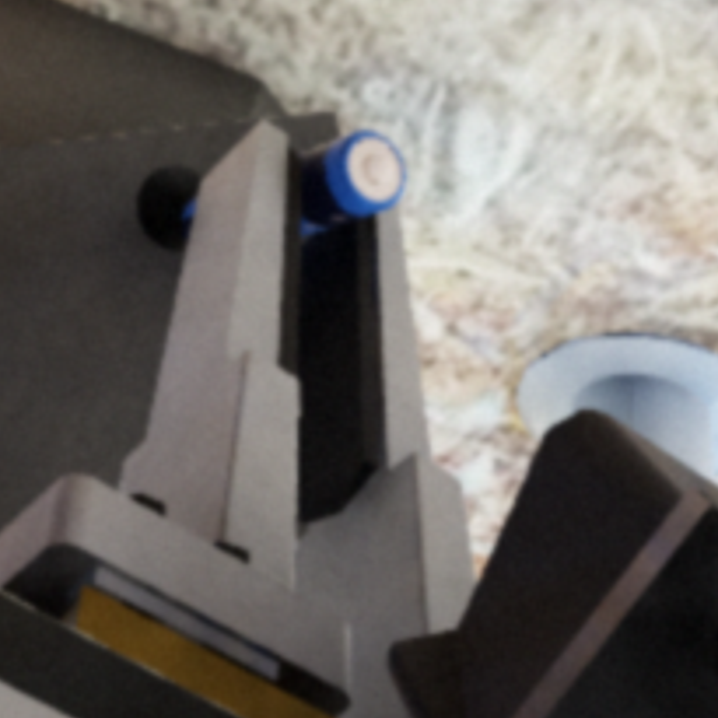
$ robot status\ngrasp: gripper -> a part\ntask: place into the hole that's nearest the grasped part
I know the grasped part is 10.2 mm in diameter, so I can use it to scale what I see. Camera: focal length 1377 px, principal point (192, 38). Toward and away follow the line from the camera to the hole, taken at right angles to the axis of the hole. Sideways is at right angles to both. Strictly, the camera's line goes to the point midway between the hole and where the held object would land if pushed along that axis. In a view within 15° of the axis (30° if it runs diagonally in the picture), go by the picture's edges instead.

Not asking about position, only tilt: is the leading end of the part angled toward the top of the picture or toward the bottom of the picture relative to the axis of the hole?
up
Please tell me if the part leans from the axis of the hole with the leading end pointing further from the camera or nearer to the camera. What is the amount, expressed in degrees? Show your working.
If it were straight, the part would be seen about 27° from end-on
It's seen about 31° from end-on
Its tail end leans 31 - 27 = 4° further from the camera, so its leading end points nearer to the camera
Final answer: 4 degrees nearer
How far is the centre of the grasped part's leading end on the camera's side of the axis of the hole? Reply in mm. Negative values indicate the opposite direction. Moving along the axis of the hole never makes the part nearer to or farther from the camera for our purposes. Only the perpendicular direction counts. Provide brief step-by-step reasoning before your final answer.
Leading end at (209, 228), hole at (177, 208)
Gap along the axis ≈ 4.1 mm
Pushed straight in, it lands at (198, 233)
Its miss has a component of 7.4 px further from the camera
Scale that way ≈ 6.01 px/mm
Offset = 7.4 / 6.01 = 1.2 mm
Final answer: -1.2
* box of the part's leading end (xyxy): [178, 194, 238, 263]
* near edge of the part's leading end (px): (182, 242)
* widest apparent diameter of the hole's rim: 88 px
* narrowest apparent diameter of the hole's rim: 78 px
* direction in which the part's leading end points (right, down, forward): [-0.48, 0.29, 0.83]
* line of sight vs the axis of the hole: 26 degrees
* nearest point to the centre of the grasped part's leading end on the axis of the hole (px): (188, 202)
